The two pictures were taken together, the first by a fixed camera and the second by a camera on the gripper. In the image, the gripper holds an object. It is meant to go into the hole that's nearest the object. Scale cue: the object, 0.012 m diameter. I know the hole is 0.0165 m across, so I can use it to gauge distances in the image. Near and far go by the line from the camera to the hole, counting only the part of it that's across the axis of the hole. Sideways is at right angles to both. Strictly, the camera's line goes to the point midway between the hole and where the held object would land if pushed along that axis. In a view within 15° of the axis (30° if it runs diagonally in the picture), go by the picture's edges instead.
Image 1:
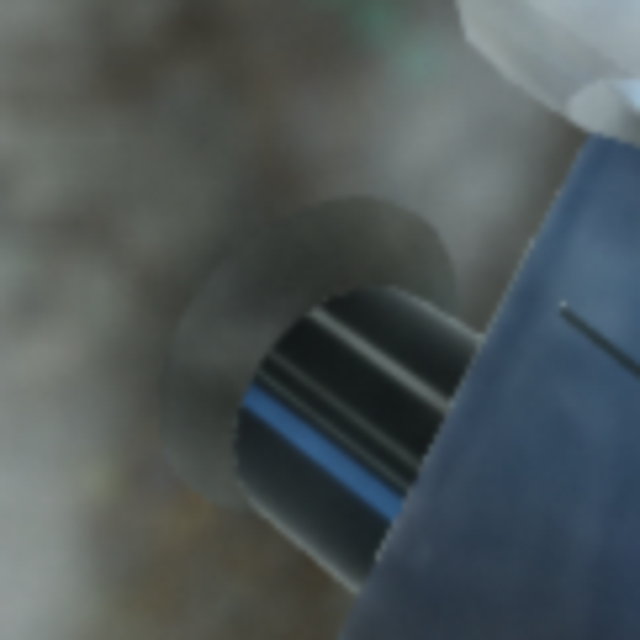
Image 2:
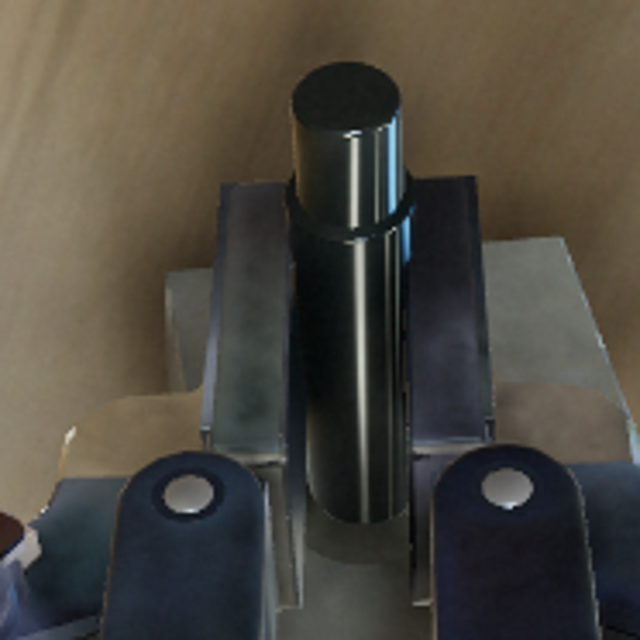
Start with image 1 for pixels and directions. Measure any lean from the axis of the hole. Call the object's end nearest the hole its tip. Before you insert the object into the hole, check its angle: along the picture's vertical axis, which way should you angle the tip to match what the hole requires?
Up
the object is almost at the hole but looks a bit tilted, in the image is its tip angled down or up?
its tip is angled down.
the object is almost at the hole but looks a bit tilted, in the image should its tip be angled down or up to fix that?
its tip should be angled up.
